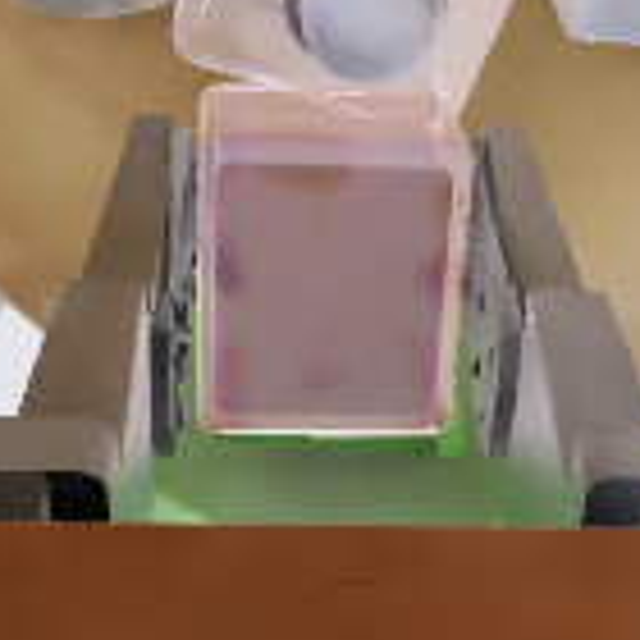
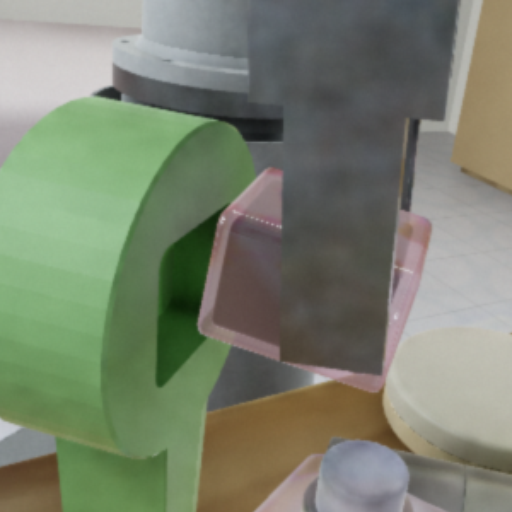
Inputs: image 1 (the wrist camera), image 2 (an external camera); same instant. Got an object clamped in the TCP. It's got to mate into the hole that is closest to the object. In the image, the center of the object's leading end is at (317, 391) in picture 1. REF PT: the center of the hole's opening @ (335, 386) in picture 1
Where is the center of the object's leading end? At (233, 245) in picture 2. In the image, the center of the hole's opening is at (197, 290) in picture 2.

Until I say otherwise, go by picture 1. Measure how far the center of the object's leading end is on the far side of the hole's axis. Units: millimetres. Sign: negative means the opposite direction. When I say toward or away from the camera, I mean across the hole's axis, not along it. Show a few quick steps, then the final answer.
Picture 1: leading end at (317, 391), hole at (335, 386)
Picture 2: leading end at (233, 245), hole at (197, 290)
Let g be the gap along the axis, d the offset away from picture 1's camera, and s the offset to the right in picture 1
s ≈ -2.0 mm
In picture 1 it looks -0.8 mm out along the axis: 0.84 g + 0.54 d = -0.8
In picture 2 it looks -9.4 mm across the axis (down is positive): 0.92 d + 0.4 s = -9.4
Solving: g = 5.1 mm, d = -9.3 mm
Final answer: -9.3

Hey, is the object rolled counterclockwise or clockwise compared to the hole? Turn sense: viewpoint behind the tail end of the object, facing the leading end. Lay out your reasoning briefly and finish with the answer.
Across its leading end, its midline runs from (196, 390) to (437, 392)
Matched to the hole, that would run from (196, 388) to (437, 394)
So it's rolled about 2° counterclockwise
Final answer: Counterclockwise

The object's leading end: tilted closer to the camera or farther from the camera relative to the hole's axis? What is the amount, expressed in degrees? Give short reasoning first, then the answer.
Leading end at (317, 391)
30 mm back along its center line: (331, 141)
If it were straight, that would be at (349, 156)
The difference has a component of 14.9 px farther from the camera
At about 3.92 px/mm, that's 14.9 / 3.92 = 3.8 mm
Its tail end leans asin(3.8 / 30) = 7° that way, so its leading end points closer to the camera
Final answer: Closer, 7 degrees

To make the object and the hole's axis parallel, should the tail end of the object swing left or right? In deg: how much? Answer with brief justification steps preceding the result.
Leading end at (317, 391)
30 mm back along its center line: (331, 141)
If it were straight, that would be at (349, 156)
The difference has a component of 20.2 px left
At about 9.35 px/mm, that's 20.2 / 9.35 = 2.2 mm
Its tail end leans asin(2.2 / 30) = 4° that way, so its leading end points right
Final answer: Right, 4 degrees

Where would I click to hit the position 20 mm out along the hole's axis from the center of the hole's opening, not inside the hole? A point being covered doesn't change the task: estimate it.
(355, 243)

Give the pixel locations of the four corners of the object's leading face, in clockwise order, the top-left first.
(195, 346), (423, 349), (452, 440), (196, 438)

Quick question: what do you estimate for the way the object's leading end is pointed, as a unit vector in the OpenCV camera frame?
[-0.07, 0.91, 0.42]

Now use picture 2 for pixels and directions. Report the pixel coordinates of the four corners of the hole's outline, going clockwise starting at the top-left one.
(159, 253), (234, 198), (225, 317), (155, 395)

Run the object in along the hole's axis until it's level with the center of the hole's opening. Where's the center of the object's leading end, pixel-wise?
(207, 239)

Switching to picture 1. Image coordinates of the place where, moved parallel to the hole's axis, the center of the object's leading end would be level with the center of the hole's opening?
(313, 427)

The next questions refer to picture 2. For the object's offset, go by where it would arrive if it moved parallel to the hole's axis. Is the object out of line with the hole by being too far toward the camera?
Yes

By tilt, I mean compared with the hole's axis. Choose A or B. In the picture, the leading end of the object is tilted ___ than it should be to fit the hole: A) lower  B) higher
B
